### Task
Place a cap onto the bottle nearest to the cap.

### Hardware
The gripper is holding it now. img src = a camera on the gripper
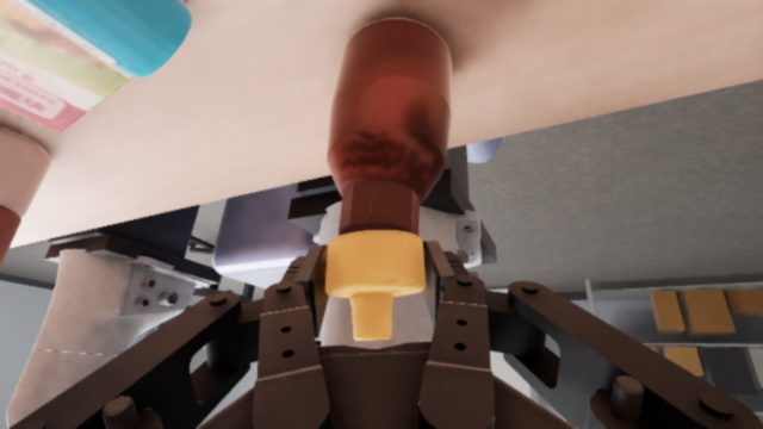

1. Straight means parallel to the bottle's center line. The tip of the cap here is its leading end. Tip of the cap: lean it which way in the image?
Right

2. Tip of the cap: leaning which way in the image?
Left

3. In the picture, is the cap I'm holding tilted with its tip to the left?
Yes

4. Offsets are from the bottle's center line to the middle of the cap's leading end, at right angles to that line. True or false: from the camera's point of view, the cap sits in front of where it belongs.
True

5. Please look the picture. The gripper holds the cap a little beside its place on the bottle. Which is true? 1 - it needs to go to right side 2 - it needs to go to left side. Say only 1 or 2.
1

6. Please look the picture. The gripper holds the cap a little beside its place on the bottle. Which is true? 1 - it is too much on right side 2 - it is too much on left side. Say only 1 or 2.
2

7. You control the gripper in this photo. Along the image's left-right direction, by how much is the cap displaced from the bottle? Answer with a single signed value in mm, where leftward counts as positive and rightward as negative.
+0.9 mm

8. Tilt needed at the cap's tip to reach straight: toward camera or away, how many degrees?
Away, 5°

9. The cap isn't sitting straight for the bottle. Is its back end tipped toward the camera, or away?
Away
